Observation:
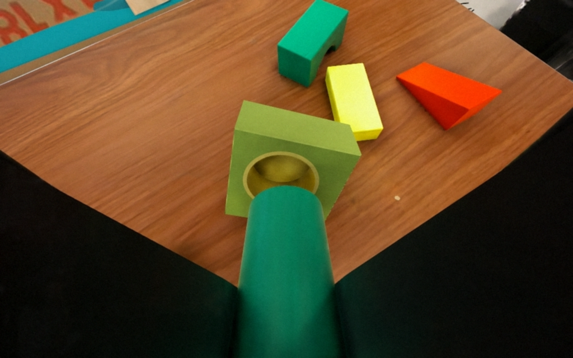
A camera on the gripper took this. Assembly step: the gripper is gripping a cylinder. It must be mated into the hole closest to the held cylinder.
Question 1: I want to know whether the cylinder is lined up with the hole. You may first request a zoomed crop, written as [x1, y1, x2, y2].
[120, 38, 440, 358]
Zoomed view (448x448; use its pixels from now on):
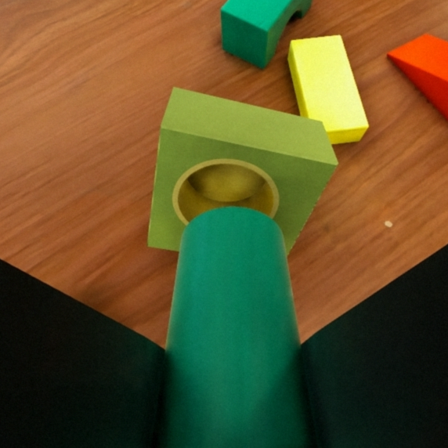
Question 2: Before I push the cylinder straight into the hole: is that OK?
Not yet. Move the cylinder 0.0023 m left and 0.0021 m closer to the camera. Then push it straight in.
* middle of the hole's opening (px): [225, 203]
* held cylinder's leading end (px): [232, 242]
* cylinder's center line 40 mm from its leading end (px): [232, 391]
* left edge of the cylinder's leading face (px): [181, 241]
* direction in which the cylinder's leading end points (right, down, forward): [0.00, -0.67, 0.74]
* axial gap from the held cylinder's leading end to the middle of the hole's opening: 0.0146 m
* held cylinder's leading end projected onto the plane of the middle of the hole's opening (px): [232, 208]
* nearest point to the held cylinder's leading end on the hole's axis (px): [224, 236]
